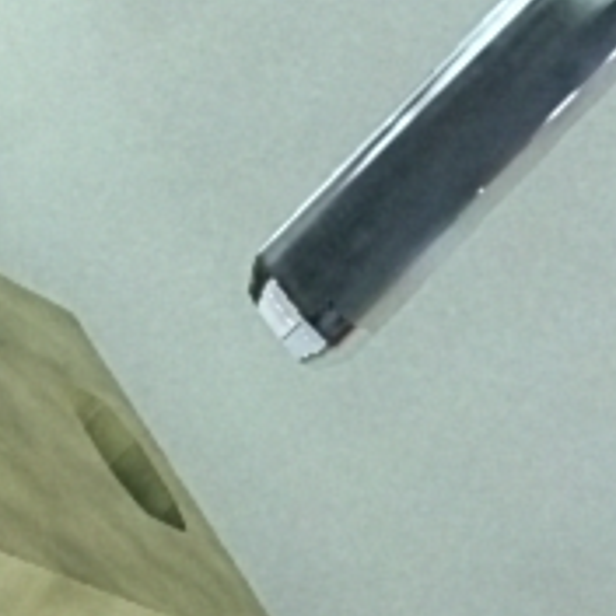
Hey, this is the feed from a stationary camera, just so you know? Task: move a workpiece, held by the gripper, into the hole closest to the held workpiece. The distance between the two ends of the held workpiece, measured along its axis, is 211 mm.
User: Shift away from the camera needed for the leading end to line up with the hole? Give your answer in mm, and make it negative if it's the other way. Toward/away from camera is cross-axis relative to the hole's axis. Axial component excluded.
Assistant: -1
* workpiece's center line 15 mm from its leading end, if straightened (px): (434, 170)
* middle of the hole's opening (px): (124, 455)
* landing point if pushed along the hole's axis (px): (143, 468)
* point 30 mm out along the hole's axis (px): (428, 141)
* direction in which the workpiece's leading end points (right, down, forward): [-0.67, 0.70, 0.25]
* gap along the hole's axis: 14 mm
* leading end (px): (279, 329)
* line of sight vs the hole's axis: 73 degrees
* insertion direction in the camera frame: [-0.67, 0.70, 0.24]
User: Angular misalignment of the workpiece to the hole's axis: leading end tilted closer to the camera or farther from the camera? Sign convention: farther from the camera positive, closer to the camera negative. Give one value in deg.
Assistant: 1
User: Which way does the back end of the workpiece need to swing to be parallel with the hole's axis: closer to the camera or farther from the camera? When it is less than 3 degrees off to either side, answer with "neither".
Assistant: neither
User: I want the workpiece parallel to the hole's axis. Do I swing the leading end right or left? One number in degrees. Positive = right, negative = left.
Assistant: 0
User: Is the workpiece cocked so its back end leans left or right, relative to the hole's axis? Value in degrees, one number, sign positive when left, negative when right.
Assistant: 0
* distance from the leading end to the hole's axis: 2 mm
